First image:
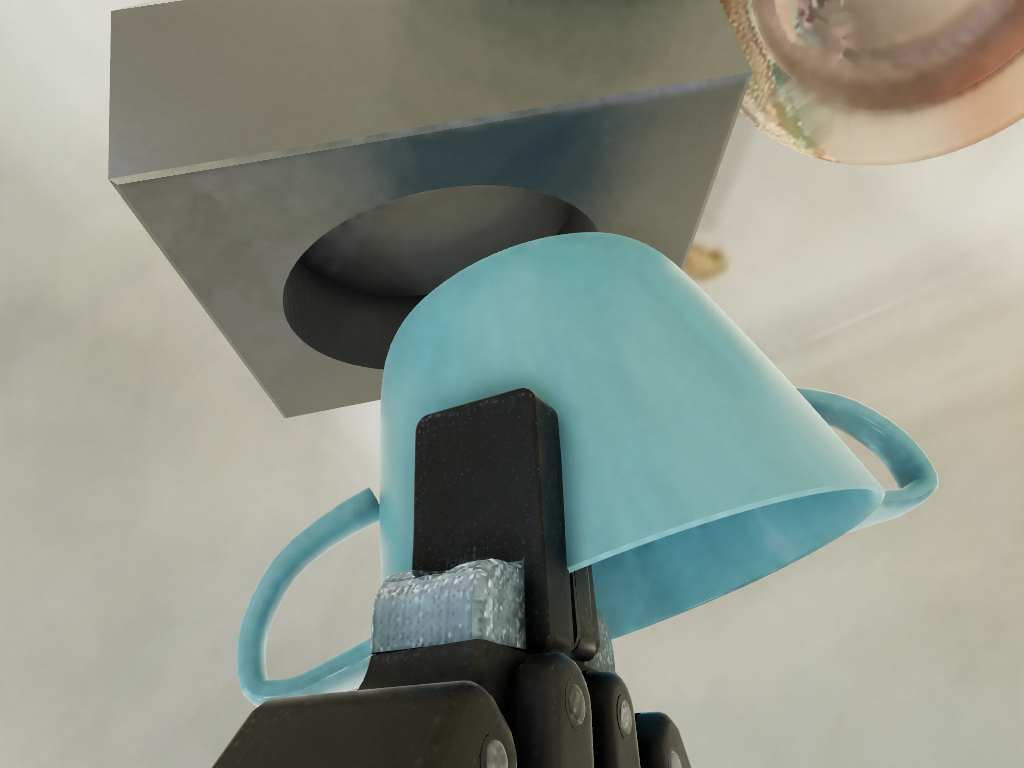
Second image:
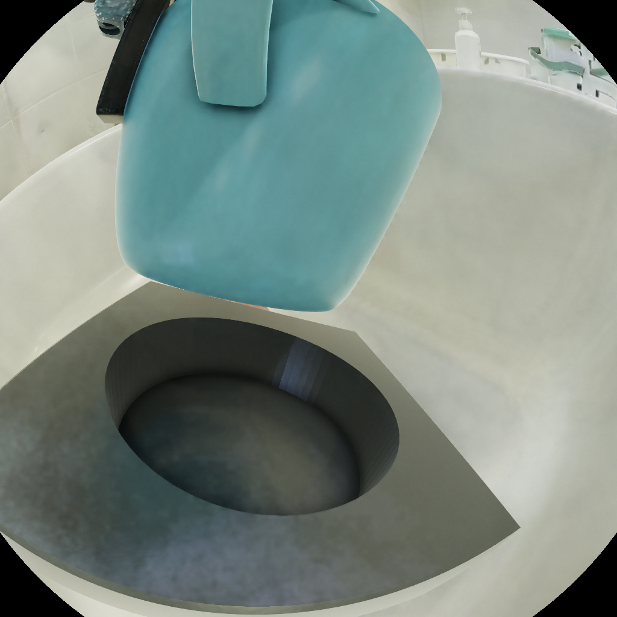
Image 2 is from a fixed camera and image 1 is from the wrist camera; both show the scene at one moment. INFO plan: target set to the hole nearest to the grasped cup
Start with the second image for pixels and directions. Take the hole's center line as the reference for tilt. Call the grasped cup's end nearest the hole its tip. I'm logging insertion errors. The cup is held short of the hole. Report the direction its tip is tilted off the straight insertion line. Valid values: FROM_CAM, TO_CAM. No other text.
TO_CAM
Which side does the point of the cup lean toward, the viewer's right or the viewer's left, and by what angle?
The viewer's right, 2°
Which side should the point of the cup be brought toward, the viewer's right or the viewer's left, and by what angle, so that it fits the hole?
The viewer's left, 2°
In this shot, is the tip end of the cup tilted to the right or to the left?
It's tilted to the right.
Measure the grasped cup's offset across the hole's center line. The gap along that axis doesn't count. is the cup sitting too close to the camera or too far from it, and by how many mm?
too far from the camera, 15.0 mm
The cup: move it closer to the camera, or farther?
Closer
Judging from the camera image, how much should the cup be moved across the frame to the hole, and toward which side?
15.1 mm toward the right
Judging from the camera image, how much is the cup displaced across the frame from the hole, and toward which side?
15.1 mm toward the left
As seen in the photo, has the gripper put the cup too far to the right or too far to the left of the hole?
It has put it too far to the left.
